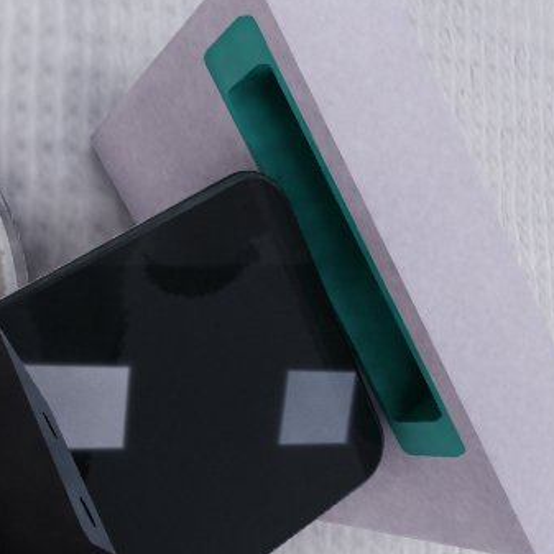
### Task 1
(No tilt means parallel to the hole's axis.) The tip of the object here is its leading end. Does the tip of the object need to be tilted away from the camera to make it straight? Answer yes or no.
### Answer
yes
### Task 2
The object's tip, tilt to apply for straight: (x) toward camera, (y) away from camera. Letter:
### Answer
y
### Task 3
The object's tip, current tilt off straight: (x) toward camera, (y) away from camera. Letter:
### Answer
x
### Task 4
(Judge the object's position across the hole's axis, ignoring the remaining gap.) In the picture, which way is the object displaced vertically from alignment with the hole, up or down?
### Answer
Down
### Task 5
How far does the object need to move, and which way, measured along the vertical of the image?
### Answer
9.7 mm toward the top
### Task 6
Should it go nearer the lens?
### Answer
Yes
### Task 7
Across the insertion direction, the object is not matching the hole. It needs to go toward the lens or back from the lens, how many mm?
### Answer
Toward the lens, 10.7 mm.
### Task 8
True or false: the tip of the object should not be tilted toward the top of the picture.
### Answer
False
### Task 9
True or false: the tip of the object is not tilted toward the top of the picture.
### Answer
True
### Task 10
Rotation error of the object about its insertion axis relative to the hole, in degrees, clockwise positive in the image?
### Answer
+5
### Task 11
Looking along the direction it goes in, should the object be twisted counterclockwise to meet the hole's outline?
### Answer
Yes.
